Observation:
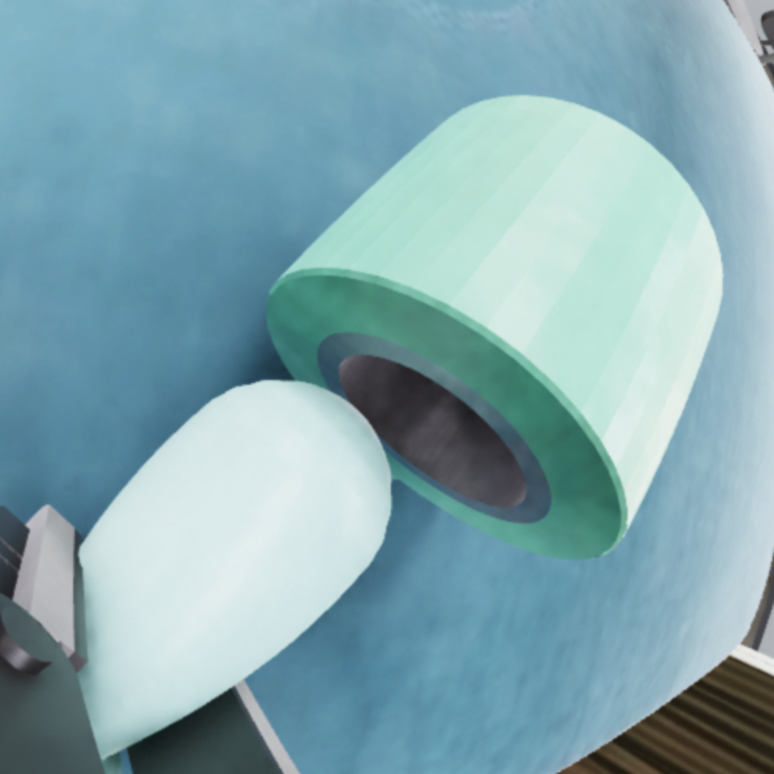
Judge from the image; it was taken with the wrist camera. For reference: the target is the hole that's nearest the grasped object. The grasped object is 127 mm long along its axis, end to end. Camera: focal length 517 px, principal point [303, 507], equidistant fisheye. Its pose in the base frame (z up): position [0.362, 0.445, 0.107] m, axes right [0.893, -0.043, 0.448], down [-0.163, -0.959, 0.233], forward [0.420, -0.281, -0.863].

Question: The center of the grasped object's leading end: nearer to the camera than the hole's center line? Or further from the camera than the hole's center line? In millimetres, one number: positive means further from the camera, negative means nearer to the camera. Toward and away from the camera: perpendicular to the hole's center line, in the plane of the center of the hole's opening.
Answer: -0.9

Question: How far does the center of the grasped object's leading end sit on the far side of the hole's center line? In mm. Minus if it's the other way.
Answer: -0.9

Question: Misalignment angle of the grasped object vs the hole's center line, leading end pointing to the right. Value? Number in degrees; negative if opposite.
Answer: 8

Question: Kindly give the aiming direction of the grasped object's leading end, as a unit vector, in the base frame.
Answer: [0.79, 0.61, 0.07]

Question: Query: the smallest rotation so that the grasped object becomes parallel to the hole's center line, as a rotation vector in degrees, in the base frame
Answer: [-3, 3, 6]

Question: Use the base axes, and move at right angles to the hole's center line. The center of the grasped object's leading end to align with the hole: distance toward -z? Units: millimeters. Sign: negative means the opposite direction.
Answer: -4.6

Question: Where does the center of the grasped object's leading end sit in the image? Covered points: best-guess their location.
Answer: [358, 416]

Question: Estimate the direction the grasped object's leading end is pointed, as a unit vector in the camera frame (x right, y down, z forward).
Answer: [0.71, -0.70, 0.09]

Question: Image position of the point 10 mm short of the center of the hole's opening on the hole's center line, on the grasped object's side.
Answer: [391, 490]

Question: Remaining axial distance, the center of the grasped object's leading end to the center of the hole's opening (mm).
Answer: 4.4 mm

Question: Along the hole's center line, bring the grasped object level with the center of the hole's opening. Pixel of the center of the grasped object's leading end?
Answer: [376, 393]

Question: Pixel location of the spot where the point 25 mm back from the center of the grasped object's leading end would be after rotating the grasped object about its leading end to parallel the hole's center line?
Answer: [250, 556]
